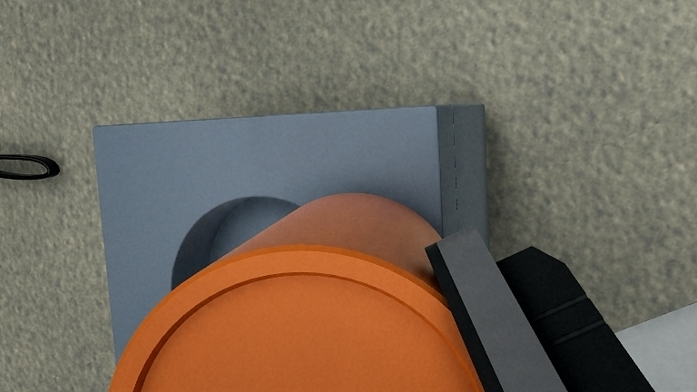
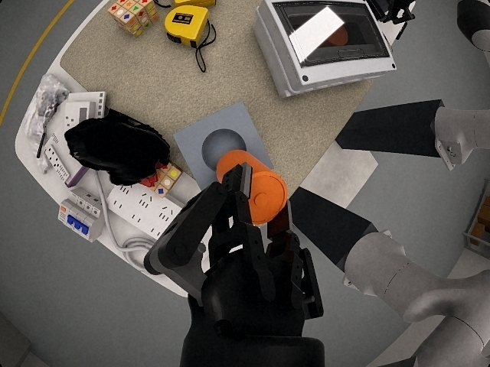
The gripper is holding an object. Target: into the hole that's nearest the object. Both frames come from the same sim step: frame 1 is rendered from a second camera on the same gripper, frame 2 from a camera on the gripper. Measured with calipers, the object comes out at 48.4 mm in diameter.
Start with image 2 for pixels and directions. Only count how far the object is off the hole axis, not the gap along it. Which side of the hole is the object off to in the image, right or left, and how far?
Right, 14 mm
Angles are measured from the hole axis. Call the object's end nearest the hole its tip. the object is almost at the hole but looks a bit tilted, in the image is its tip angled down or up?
its tip is angled up.
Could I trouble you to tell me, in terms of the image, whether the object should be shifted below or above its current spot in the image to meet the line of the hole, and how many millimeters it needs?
Above, 22 mm
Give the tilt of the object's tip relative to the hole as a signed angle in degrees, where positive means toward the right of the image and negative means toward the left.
-8.2°
